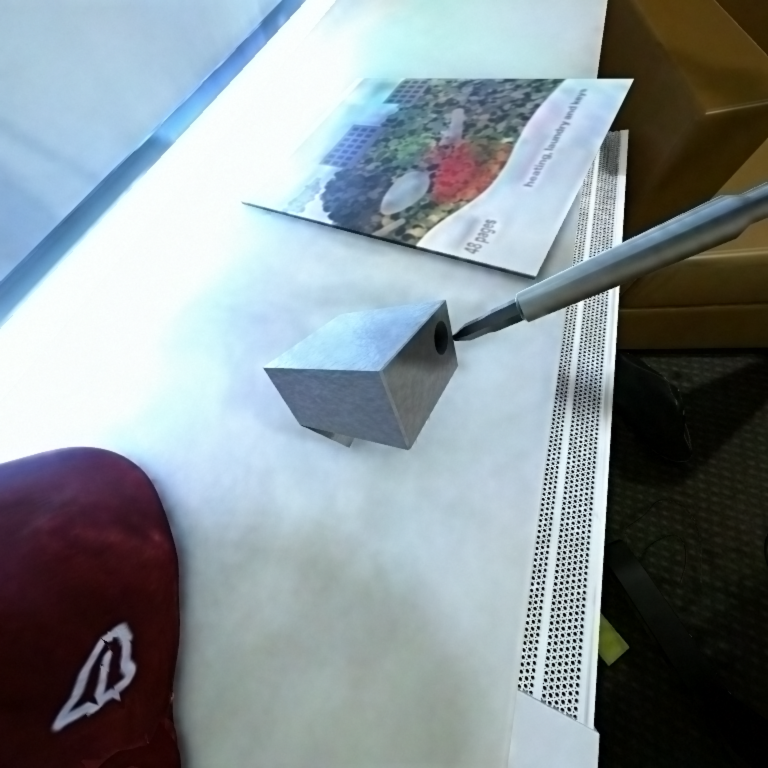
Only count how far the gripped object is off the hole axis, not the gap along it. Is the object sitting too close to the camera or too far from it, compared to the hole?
Too far
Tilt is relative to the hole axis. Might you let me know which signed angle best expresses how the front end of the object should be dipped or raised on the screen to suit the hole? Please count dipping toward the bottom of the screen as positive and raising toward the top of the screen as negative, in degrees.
-20°
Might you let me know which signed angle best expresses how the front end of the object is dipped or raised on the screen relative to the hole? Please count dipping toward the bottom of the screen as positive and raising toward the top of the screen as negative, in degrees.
+20°
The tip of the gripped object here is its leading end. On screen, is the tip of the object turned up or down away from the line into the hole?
down
